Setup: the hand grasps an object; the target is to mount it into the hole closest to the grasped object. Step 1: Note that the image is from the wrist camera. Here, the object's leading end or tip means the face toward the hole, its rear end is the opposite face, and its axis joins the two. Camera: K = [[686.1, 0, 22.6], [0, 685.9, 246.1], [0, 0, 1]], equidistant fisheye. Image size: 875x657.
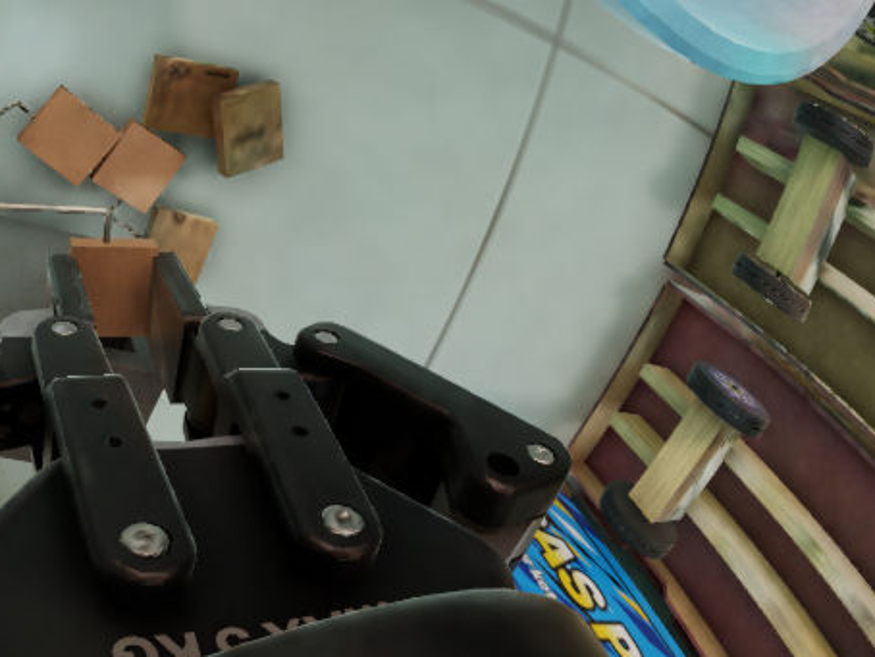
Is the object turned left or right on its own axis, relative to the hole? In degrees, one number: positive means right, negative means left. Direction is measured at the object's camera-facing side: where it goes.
-1

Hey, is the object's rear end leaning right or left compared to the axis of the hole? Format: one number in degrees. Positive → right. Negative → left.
-14

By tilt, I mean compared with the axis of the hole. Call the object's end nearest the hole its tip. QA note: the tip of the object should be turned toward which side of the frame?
Left

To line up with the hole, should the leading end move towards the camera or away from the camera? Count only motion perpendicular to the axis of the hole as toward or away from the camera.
away

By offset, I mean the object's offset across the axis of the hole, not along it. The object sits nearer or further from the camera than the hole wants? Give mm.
Nearer, 3.7 mm.

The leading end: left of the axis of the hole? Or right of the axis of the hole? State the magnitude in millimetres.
right, 3.5 mm

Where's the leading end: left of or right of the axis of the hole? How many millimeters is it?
right, 3.5 mm

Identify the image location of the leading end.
[106, 331]

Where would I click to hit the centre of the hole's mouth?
[90, 335]

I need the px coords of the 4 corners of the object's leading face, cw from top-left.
[64, 326], [143, 325], [148, 336], [66, 336]

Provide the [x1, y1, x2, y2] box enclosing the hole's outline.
[44, 317, 135, 353]

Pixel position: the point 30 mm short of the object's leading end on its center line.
[116, 221]

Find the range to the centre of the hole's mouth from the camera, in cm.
18.2 cm

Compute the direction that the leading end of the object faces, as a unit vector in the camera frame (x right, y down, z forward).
[-0.03, 0.92, 0.39]

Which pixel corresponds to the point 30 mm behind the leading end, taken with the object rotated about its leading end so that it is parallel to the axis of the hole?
[146, 227]

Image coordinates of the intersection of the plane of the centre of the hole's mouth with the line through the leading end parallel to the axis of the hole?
[100, 346]
